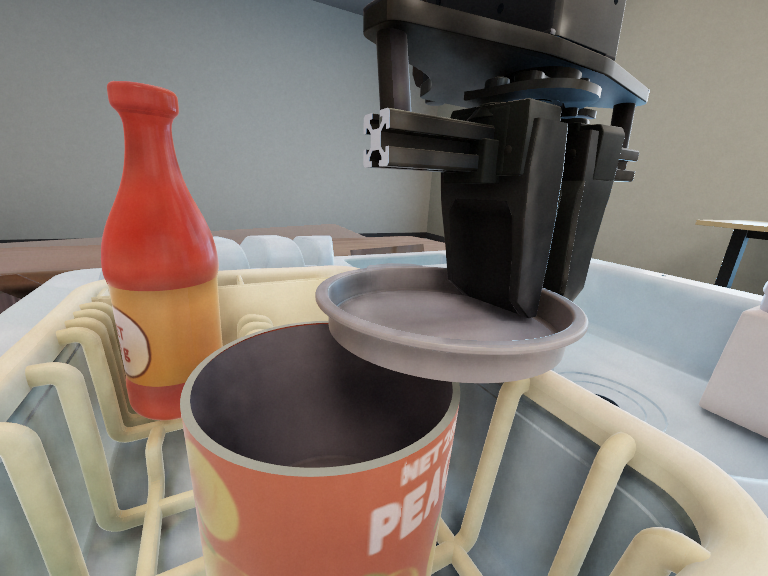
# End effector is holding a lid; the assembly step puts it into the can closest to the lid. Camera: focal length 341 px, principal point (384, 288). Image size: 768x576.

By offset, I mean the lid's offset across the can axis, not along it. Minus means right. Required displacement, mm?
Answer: 27.6 mm
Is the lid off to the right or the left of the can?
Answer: It's off to the right.
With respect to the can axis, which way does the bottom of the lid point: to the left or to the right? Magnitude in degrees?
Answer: 0°
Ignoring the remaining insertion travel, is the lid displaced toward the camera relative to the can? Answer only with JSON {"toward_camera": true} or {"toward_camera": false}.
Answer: {"toward_camera": false}
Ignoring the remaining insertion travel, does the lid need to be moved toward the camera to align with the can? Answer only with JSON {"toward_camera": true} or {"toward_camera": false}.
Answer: {"toward_camera": true}
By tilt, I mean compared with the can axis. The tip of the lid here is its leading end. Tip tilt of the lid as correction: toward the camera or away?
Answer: As correction, the tip should be tilted 2° away from the camera.
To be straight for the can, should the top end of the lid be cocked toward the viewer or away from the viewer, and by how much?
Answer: Toward the viewer, 2°
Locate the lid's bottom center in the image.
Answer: (440, 323)
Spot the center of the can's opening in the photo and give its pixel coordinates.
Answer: (329, 371)
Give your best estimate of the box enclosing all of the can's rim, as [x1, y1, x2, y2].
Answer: [189, 323, 452, 469]
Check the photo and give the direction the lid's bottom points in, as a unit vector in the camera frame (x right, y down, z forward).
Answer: [-0.06, 0.96, 0.27]
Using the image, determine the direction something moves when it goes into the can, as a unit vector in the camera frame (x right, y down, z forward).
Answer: [-0.06, 0.95, 0.29]
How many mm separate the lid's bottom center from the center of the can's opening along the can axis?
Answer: 10.0 mm
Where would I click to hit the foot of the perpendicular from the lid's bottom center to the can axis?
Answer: (329, 333)
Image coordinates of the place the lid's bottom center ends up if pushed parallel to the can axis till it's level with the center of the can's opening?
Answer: (436, 357)
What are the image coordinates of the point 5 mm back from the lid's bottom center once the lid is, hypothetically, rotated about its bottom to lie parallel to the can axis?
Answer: (442, 306)
